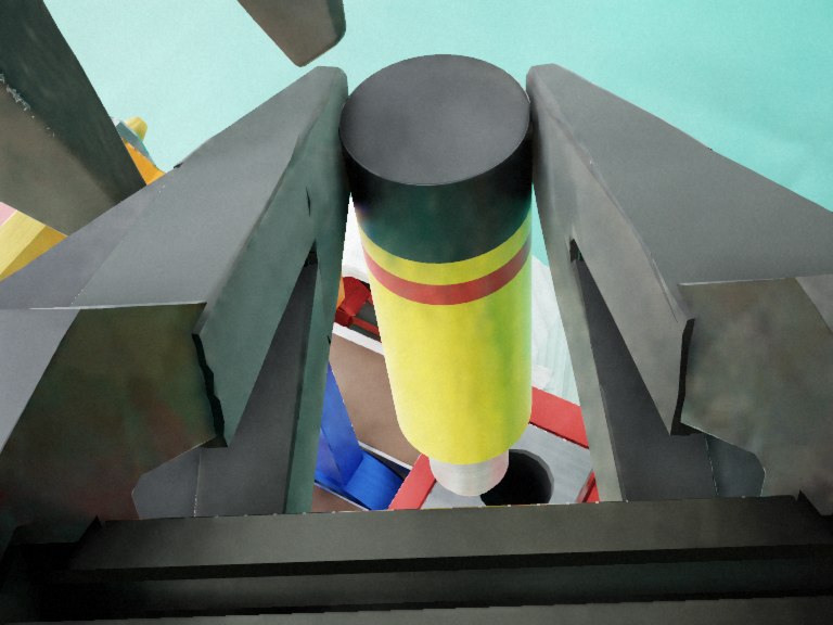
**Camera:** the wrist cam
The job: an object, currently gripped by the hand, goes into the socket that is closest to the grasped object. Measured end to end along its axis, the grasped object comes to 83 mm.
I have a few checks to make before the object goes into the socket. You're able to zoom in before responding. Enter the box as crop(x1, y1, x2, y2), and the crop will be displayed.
crop(290, 250, 610, 570)
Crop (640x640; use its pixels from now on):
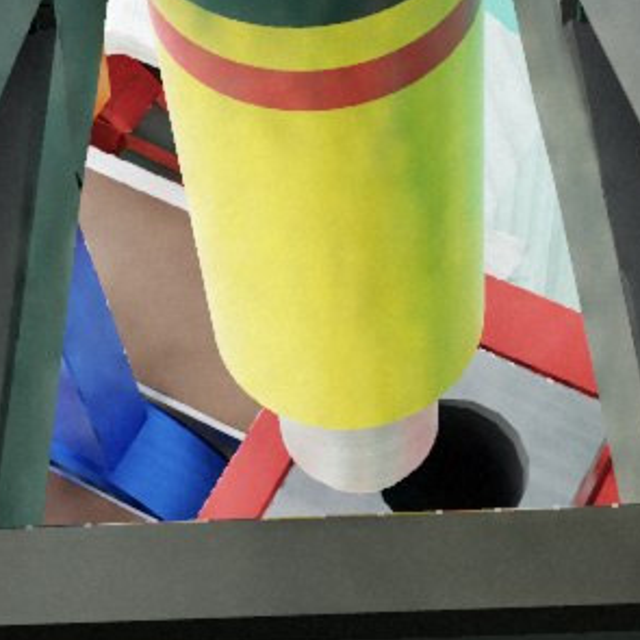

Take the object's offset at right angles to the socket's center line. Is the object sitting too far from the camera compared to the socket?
No

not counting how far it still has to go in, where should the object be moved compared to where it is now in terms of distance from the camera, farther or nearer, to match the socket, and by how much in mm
farther, 2.8 mm

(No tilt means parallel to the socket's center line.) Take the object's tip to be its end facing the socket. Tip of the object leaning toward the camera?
Yes

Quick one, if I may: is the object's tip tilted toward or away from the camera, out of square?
Toward

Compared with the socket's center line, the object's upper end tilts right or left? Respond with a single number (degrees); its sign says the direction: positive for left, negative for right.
-1
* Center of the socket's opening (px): [451, 467]
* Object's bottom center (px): [360, 434]
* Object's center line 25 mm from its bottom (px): [345, 284]
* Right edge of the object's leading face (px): [431, 428]
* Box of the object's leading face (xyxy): [290, 372, 432, 499]
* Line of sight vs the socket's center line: 25°
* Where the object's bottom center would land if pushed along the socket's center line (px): [371, 502]
